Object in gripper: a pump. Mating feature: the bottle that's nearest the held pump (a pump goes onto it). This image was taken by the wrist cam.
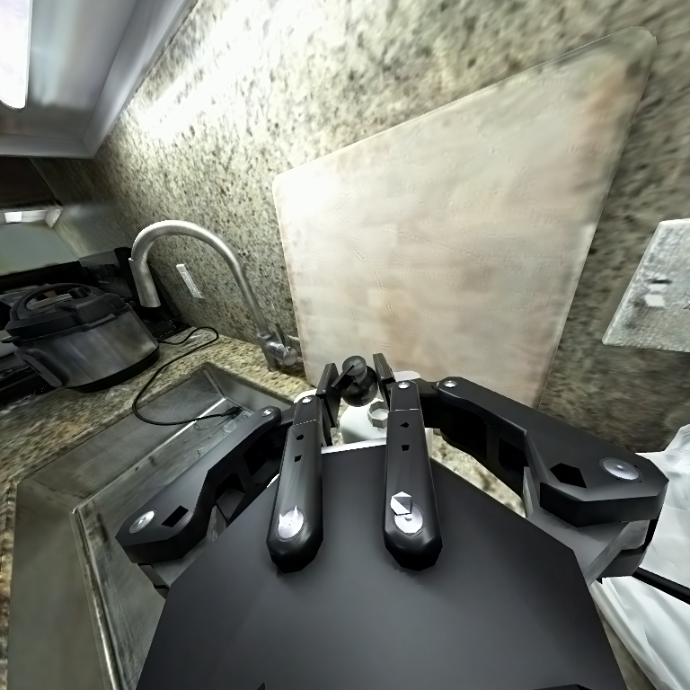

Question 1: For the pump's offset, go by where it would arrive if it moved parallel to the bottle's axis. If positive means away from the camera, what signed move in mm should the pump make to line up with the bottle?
+3.2 mm

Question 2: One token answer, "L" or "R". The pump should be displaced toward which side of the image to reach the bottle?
R

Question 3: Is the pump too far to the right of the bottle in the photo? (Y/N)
N

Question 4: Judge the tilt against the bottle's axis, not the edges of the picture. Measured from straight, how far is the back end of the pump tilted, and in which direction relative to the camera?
18.3°, toward the camera

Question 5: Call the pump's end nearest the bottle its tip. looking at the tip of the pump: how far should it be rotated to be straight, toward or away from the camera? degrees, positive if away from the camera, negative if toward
-18.3°

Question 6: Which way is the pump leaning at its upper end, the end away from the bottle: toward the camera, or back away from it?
Toward the camera
